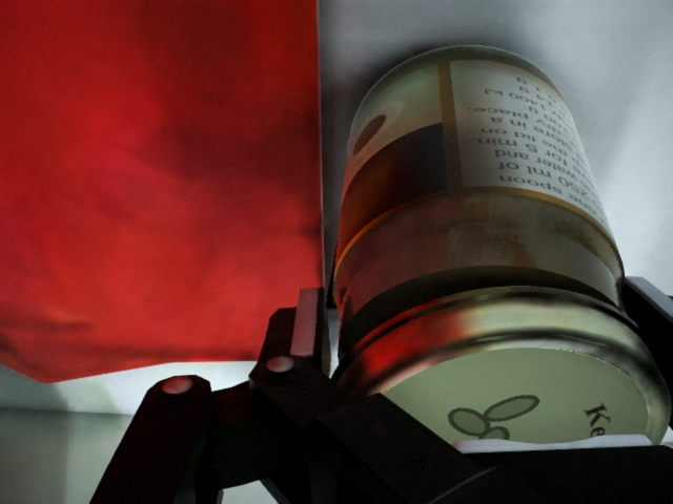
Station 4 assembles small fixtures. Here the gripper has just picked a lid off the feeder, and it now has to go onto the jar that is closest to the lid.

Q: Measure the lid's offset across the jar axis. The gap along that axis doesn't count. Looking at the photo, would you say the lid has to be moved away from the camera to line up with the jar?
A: No

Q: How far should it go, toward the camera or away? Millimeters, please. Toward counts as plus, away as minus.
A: +5 mm

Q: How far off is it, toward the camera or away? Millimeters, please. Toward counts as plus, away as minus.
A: -5 mm

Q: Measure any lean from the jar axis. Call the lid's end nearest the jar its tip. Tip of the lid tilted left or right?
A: Left

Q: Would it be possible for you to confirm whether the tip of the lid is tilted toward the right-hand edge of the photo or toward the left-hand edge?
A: It is tilted toward the left-hand edge.

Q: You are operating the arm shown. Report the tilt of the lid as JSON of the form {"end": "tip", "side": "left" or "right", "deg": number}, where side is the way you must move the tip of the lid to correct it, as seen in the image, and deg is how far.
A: {"end": "tip", "side": "right", "deg": 6.8}

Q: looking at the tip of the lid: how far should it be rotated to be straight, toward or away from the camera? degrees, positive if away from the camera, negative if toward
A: -5.3°
